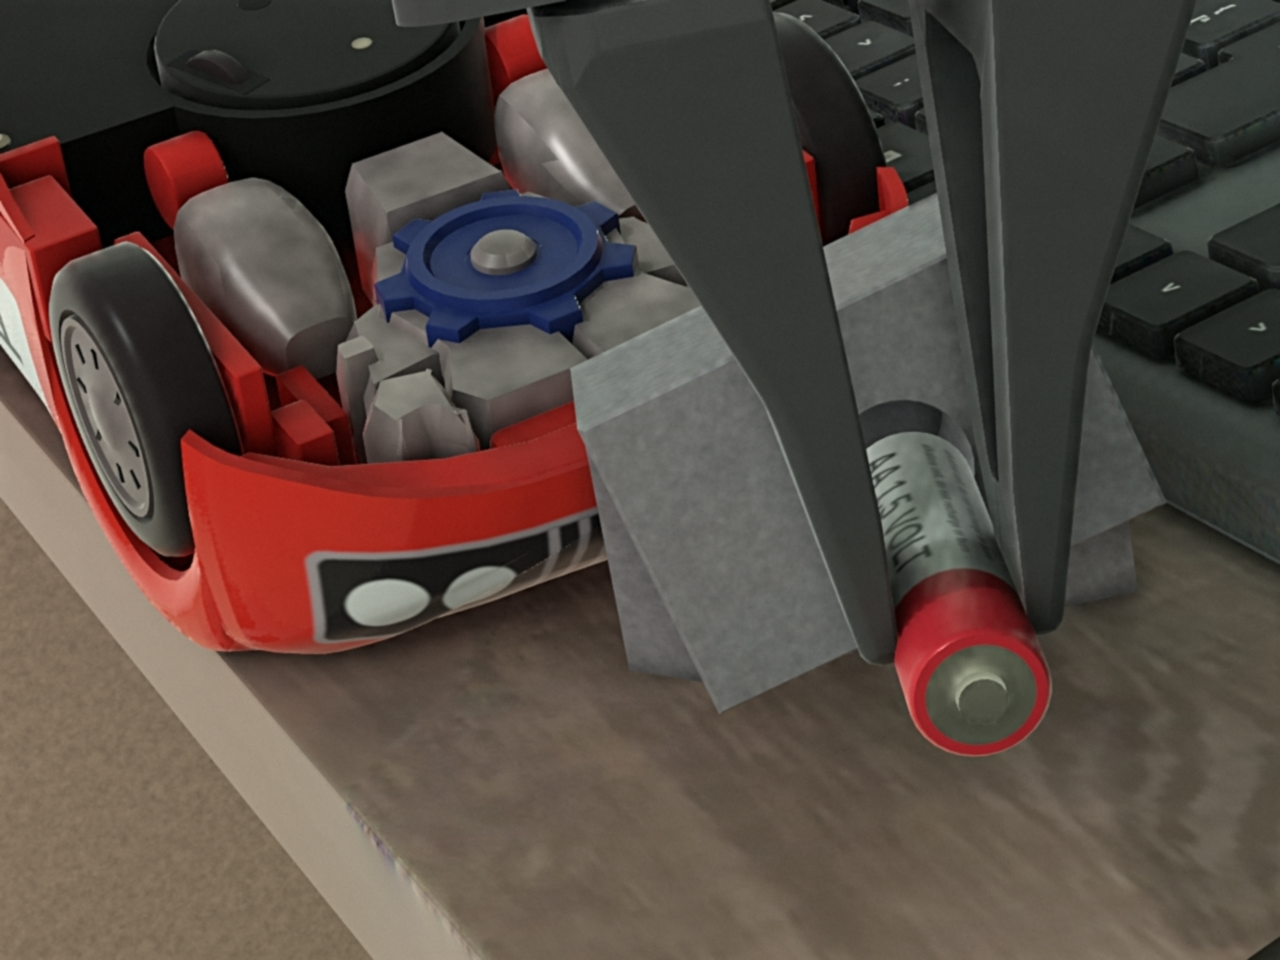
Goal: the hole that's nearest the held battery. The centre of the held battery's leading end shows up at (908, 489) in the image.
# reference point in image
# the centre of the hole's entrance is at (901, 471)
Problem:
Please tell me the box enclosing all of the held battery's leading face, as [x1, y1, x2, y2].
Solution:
[843, 429, 972, 547]

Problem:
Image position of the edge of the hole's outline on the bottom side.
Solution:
(900, 542)

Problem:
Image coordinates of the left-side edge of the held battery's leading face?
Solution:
(843, 490)

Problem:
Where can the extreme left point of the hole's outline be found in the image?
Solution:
(828, 472)

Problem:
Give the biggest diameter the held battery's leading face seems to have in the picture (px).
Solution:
130

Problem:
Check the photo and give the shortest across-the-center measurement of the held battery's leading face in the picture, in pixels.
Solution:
117

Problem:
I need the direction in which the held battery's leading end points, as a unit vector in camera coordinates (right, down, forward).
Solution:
[-0.08, -0.40, 0.91]

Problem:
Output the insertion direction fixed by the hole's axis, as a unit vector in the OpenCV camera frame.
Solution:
[-0.04, -0.23, 0.97]

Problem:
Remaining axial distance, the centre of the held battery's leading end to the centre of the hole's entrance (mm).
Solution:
Unclear when looking along the axis: about 0 to 27 mm. A side view would help.

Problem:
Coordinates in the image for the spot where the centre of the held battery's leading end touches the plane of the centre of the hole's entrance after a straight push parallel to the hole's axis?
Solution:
(899, 469)

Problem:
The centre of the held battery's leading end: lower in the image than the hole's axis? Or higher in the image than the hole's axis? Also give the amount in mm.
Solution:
0.2 mm higher

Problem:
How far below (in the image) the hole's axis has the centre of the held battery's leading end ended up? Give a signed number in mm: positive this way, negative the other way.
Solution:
-0.2

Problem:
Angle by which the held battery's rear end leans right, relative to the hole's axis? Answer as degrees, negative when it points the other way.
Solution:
2

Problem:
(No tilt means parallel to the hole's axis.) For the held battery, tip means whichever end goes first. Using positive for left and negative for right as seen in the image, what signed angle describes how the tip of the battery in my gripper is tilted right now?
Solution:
2°

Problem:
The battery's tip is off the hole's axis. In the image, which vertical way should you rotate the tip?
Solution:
Down

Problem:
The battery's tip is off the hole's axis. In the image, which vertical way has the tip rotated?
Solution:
Up
